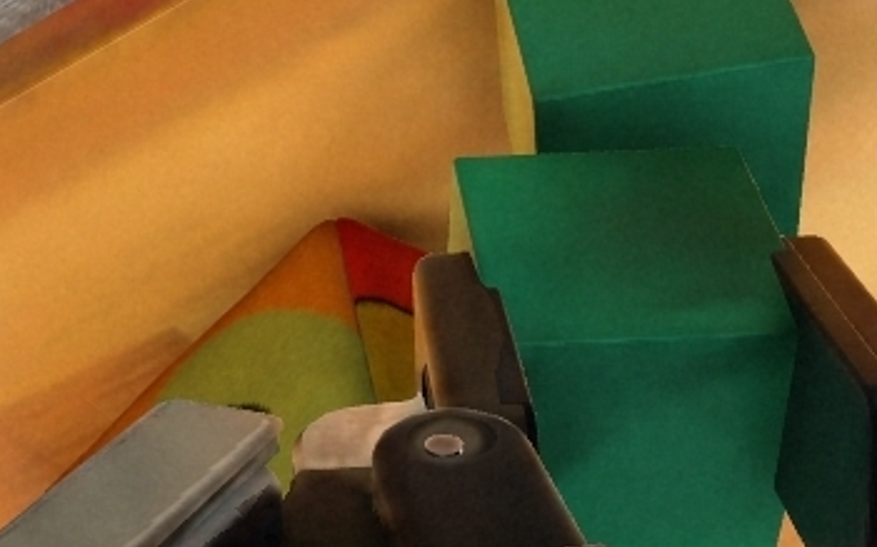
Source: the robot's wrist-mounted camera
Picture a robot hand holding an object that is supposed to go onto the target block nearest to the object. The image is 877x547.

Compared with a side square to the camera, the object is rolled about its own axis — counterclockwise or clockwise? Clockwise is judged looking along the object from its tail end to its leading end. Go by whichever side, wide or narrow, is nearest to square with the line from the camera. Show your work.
Across its leading end, its midline runs from (446, 268) to (719, 257)
Square to the camera, that would run from (451, 302) to (718, 222)
So it's rolled about 18° clockwise
Answer: clockwise

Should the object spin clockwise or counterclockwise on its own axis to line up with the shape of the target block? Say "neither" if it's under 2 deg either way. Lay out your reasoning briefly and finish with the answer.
Across its leading end, its midline runs from (446, 268) to (719, 257)
Matched to the target block, that would run from (446, 284) to (720, 241)
So it's rolled about 9° clockwise
Answer: counterclockwise

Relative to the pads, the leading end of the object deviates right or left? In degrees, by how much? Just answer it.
left, 2 deg

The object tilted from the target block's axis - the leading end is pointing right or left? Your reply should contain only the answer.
left

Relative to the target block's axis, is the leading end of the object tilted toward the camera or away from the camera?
away

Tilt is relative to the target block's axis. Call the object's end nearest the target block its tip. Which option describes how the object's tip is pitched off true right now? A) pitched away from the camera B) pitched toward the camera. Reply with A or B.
A

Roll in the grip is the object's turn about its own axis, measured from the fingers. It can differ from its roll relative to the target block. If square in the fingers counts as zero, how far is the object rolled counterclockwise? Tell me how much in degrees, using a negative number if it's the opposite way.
-2

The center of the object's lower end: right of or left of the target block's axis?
left

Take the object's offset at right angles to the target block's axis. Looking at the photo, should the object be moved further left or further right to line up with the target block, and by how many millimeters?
Further right, 11.6 mm
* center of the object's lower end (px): (583, 262)
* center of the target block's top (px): (673, 177)
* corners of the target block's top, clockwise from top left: (531, 100), (819, 54), (800, 246), (543, 286)
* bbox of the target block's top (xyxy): [531, 54, 819, 286]
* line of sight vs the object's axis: 40 deg
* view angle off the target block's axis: 48 deg
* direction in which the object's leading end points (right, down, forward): [-0.07, -0.58, 0.81]
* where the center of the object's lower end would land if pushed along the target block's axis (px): (568, 206)
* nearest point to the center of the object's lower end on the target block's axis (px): (691, 233)
